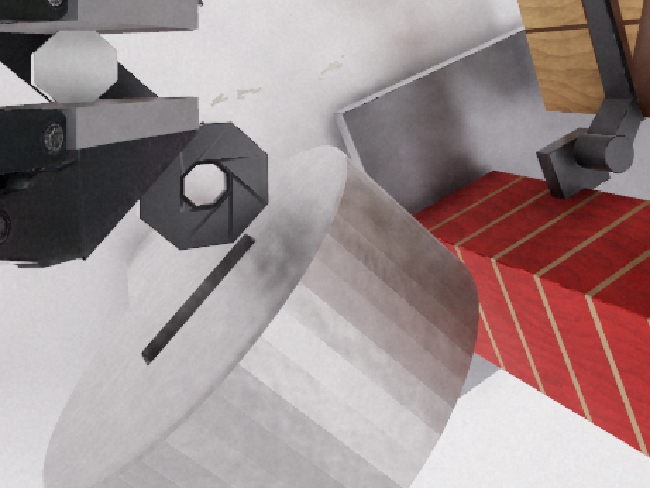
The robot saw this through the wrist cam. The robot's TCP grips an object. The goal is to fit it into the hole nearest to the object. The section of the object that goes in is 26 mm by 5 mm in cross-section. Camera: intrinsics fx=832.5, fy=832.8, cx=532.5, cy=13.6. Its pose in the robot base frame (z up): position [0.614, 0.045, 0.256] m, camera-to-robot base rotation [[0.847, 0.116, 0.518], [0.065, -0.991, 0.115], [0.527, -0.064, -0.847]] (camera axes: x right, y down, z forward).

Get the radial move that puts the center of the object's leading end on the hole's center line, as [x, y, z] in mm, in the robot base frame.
[-10.9, -13.9, -3.2]
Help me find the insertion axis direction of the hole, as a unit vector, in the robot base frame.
[0.79, -0.62, 0.00]
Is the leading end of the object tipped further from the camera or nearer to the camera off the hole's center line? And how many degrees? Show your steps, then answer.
If it were straight, the object would be seen about 74° from end-on
It's seen about 74° from end-on
Its rear end leans 74 - 74 = 0°
Answer: 0 degrees
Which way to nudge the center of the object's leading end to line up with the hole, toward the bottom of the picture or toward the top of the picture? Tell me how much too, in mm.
17.6 mm down
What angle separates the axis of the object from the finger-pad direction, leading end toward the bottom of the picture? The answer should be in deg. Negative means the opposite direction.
45
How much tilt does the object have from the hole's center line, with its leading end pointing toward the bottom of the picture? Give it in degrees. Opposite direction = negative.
0
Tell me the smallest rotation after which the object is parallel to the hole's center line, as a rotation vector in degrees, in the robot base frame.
[0, 0, 0]
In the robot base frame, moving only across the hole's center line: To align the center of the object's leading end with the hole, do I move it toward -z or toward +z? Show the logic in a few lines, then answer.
Move toward the bottom of the picture ≈ 17.6 mm, along [-0.62, -0.79, 0.01]
Move further from the camera ≈ 3.3 mm, along [-0.01, -0.01, -1.00]
z: 17.6 × 0.01 + 3.3 × -1.0 = -3.1 mm
Answer: -z
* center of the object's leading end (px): [248, 221]
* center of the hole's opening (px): [199, 295]
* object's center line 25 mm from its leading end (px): [161, 147]
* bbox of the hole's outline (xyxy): [140, 232, 256, 366]
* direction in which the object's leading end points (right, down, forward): [0.62, 0.71, 0.33]
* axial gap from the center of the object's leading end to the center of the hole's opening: 3.6 mm
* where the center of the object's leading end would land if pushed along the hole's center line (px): [260, 231]
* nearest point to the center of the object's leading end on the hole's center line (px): [186, 285]
